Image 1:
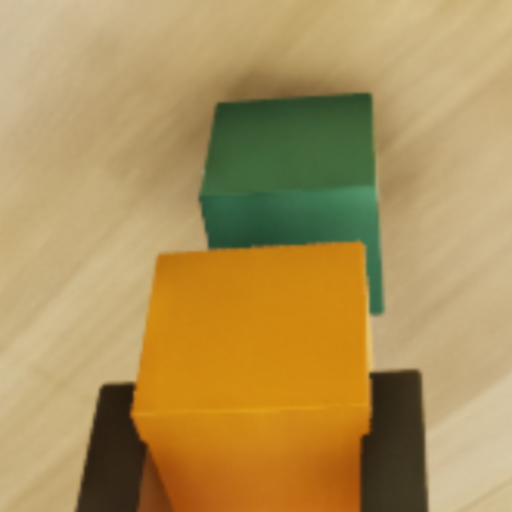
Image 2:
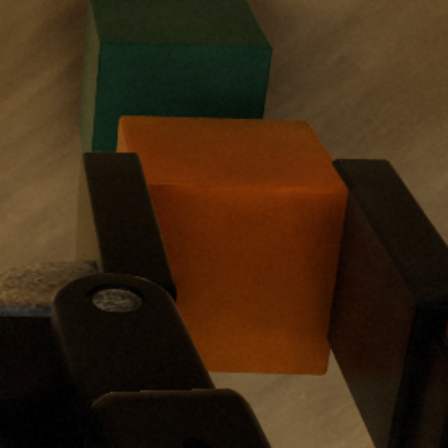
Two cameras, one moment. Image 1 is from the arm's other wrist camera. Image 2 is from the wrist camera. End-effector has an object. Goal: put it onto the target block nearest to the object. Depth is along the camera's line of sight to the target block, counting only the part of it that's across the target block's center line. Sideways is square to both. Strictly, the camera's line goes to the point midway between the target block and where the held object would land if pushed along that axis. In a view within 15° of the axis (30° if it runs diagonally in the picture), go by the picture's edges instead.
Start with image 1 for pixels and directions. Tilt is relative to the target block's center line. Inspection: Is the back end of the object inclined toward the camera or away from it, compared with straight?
The back end is inclined 4.7° away from the camera.

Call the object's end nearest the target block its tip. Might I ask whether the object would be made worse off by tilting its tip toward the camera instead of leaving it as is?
Yes

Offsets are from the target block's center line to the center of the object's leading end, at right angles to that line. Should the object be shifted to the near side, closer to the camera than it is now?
No

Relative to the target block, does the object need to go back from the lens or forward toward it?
Back from the lens, 4 mm.

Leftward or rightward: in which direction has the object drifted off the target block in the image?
Leftward

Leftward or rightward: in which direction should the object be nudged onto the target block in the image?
Rightward

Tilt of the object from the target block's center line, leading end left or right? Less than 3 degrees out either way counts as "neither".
neither
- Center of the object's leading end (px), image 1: (271, 313)
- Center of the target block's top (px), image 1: (295, 260)
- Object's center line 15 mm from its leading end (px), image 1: (266, 404)
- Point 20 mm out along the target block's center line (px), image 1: (289, 358)
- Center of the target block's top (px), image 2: (178, 124)
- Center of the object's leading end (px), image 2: (204, 203)
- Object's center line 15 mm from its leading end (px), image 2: (222, 247)
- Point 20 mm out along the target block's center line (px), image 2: (197, 184)
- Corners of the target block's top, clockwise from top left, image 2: (99, 42), (275, 46), (252, 201), (87, 196)
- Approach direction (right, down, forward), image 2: [0.02, -0.47, 0.88]
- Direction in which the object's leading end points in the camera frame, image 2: [0.03, -0.40, 0.92]
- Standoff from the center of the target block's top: 16 mm
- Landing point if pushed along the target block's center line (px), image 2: (189, 153)
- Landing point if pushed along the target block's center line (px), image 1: (277, 235)
